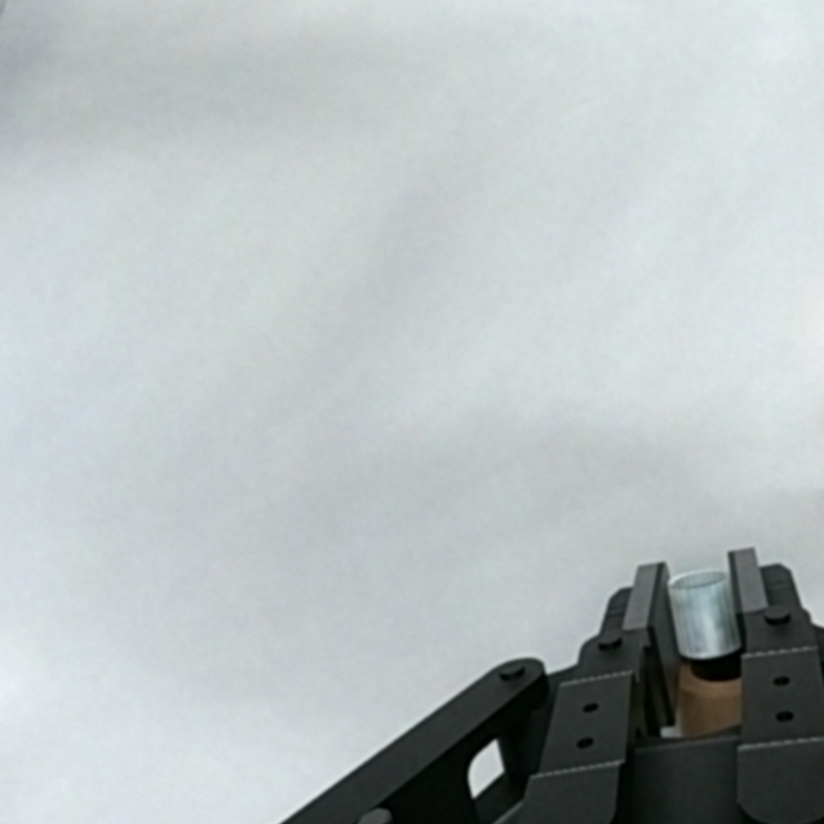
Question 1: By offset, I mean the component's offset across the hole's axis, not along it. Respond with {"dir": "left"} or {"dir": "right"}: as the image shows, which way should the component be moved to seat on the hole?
{"dir": "right"}
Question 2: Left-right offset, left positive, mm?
2.3 mm
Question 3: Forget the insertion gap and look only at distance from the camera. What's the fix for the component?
Move it toward the camera.
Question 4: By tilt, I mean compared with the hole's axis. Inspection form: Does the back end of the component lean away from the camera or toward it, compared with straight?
The back end leans 8° away from the camera.
